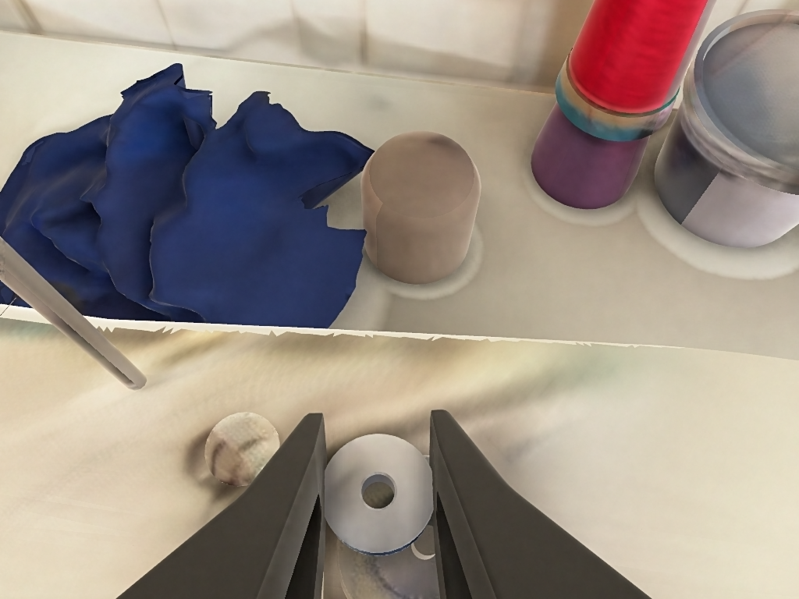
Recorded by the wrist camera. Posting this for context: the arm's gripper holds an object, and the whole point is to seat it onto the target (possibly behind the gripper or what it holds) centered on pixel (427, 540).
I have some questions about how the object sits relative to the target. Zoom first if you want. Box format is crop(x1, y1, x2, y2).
crop(280, 389, 490, 599)
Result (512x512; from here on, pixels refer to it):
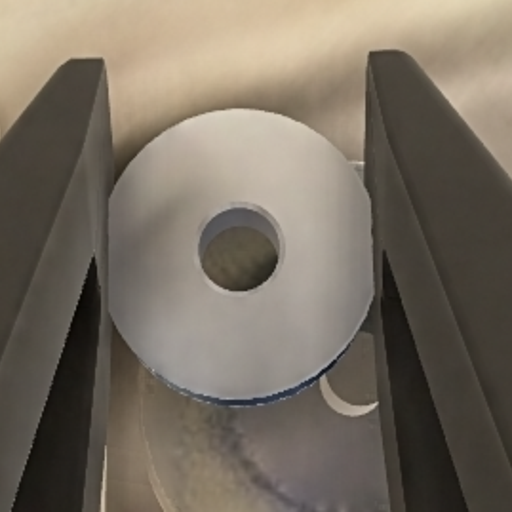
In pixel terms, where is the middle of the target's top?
(359, 368)
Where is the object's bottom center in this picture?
(240, 265)
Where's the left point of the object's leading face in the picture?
(107, 265)
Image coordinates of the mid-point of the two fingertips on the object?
(238, 116)
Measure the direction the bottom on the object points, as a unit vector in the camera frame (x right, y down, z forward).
[-0.02, 0.41, 0.91]
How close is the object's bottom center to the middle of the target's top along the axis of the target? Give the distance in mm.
Hard to tell from nearly end-on: about 0 to 8 mm. A look from the side would settle it.
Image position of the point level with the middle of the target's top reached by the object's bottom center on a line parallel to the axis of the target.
(241, 271)
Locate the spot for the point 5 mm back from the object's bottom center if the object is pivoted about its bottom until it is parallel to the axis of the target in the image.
(239, 255)
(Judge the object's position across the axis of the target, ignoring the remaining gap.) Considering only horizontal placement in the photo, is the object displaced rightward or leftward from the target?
It's displaced leftward.
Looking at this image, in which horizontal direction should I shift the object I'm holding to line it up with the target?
To the right.
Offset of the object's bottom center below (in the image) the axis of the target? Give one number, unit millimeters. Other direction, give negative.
-7.4
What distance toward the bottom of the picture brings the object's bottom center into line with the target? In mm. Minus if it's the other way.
7.4
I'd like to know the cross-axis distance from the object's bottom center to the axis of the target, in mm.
12.1
